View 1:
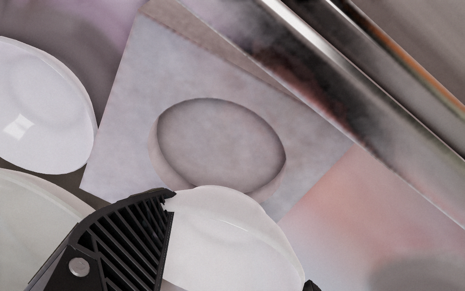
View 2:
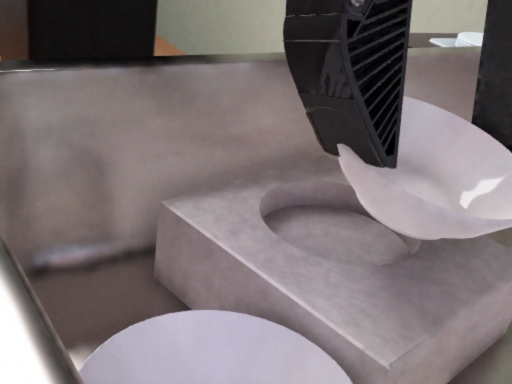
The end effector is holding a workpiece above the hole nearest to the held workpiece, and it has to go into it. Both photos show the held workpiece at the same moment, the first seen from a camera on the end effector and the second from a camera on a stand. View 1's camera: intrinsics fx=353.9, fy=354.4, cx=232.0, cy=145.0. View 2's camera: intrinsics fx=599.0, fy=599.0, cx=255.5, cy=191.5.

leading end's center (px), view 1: [225, 211]
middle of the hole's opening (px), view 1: [215, 160]
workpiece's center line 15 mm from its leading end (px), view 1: [215, 244]
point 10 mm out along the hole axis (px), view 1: [209, 176]
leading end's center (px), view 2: [403, 204]
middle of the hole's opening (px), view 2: [339, 218]
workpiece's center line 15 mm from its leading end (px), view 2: [422, 170]
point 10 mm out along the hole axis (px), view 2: [345, 193]
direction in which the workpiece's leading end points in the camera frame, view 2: [-0.29, 0.77, 0.57]
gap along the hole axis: 9.0 mm
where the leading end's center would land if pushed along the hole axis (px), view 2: [397, 226]
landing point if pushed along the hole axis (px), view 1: [229, 197]

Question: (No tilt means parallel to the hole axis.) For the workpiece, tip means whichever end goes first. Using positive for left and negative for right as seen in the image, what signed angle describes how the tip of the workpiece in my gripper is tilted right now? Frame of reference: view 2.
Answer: 10.7°

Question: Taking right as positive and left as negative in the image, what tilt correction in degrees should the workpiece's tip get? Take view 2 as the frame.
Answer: 10.7°

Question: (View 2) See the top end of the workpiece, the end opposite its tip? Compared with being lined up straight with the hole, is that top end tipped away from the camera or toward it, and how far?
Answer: Toward the camera, 5.9 degrees.
